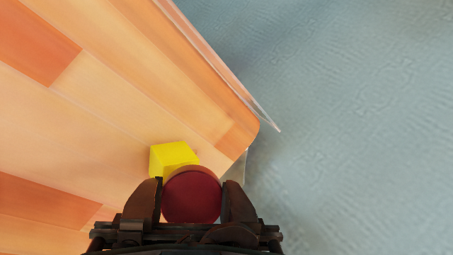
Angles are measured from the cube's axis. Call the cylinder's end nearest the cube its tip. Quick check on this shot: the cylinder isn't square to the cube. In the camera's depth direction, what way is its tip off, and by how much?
Away from the camera, 33°

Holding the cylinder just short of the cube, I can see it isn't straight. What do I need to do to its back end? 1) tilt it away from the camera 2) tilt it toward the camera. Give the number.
1

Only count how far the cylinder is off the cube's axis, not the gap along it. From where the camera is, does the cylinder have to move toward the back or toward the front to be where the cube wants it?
back

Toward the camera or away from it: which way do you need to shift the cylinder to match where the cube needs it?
Away

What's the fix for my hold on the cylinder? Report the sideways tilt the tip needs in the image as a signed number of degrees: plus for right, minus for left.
-12°

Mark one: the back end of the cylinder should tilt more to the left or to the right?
right

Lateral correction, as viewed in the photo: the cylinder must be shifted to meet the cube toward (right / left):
Left

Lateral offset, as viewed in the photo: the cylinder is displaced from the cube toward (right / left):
Right

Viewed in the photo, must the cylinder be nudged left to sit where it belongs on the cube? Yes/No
Yes
